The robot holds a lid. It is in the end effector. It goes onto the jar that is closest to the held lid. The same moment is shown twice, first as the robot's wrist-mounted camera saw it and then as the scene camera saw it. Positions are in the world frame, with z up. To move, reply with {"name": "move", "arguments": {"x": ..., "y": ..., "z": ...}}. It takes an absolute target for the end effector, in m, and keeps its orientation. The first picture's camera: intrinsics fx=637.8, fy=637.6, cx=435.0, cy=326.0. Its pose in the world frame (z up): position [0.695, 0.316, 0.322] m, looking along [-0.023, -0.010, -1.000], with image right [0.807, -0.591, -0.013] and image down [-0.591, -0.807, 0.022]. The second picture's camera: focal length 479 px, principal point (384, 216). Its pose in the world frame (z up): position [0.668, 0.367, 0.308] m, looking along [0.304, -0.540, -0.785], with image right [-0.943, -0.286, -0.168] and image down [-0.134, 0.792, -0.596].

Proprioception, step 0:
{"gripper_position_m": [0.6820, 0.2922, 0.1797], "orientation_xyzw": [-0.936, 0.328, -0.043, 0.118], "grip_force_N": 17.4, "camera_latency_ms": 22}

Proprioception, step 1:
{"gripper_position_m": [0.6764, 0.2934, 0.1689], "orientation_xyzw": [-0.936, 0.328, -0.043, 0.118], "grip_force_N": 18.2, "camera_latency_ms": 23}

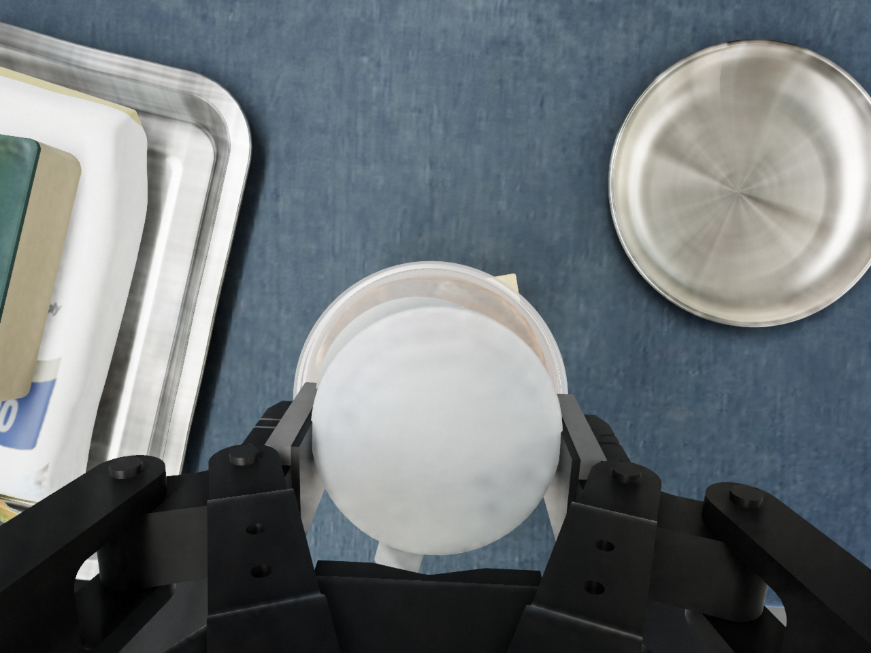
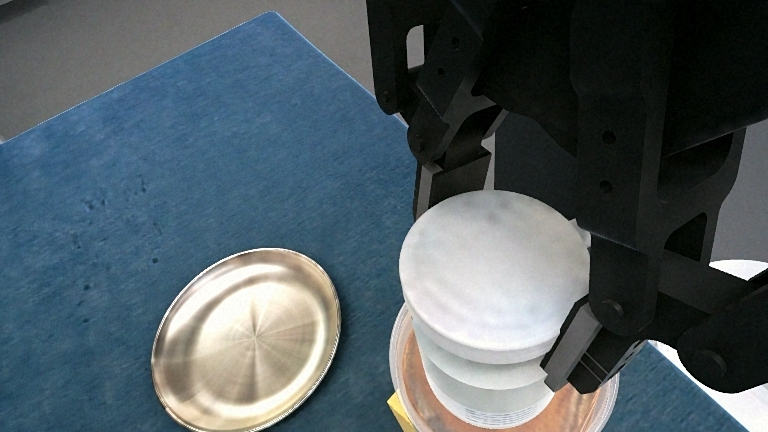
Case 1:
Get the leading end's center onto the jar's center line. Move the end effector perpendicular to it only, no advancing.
{"name": "move", "arguments": {"x": 0.6752, "y": 0.2990, "z": 0.1689}}
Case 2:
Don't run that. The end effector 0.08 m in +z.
{"name": "move", "arguments": {"x": 0.6764, "y": 0.2934, "z": 0.2489}}
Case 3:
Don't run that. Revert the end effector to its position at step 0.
{"name": "move", "arguments": {"x": 0.6820, "y": 0.2922, "z": 0.1797}}
